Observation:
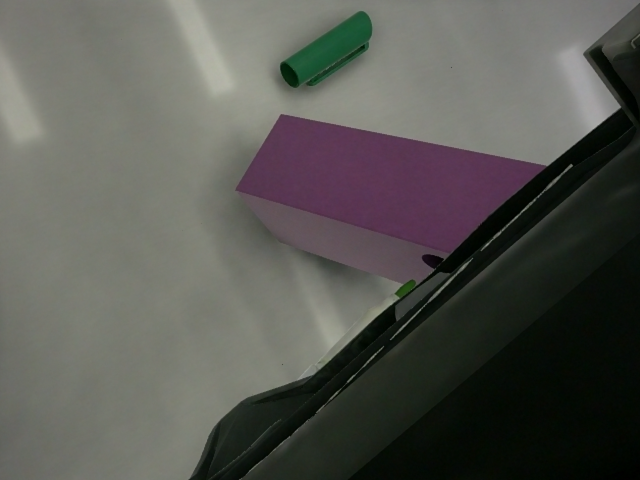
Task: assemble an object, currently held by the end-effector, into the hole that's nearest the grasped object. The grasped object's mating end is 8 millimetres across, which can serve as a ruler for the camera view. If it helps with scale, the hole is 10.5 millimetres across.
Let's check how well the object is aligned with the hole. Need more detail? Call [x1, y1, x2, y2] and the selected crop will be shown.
[360, 200, 490, 330]
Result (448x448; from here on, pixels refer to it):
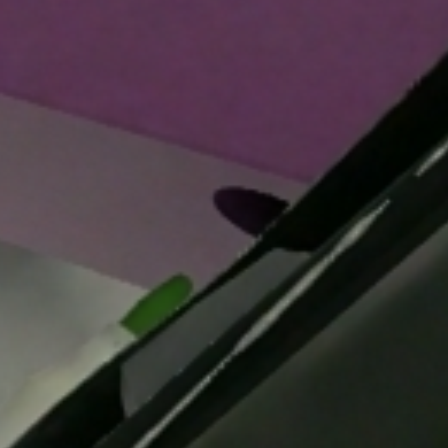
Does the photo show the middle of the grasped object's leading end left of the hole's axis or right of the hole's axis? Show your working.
Leading end at [188, 277], hole at [274, 222]
Gap along the axis ≈ 5.8 mm
Pushed straight in, it lands at [216, 216]
Its miss has a component of 55.3 px left
Scale that way ≈ 12.73 px/mm
Offset = 55.3 / 12.73 = 4.3 mm
Answer: Left
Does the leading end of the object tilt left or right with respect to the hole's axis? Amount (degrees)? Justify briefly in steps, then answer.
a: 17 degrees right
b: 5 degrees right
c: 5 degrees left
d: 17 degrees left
Leading end at [188, 277]
10 mm back along its center line: [106, 366]
If it were straight, that would be at [137, 387]
The difference has a component of 36.7 px left
At about 12.84 px/mm, that's 36.7 / 12.84 = 2.9 mm
Its back end leans asin(2.9 / 10) = 17° that way, so its leading end points right
Answer: a
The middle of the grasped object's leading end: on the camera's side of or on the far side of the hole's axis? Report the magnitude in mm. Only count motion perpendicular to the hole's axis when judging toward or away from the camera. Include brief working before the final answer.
Leading end at [188, 277], hole at [274, 222]
Gap along the axis ≈ 5.8 mm
Pushed straight in, it lands at [216, 216]
Its miss has a component of 18.1 px away from the camera
Scale that way ≈ 4.32 px/mm
Offset = 18.1 / 4.32 = 4.2 mm
Answer: 4.2 mm to the far side
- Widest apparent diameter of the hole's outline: 136 px
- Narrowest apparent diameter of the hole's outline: 47 px
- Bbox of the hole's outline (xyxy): [212, 187, 338, 256]
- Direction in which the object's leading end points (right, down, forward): [0.69, -0.69, 0.24]
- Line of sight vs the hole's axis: 70 degrees
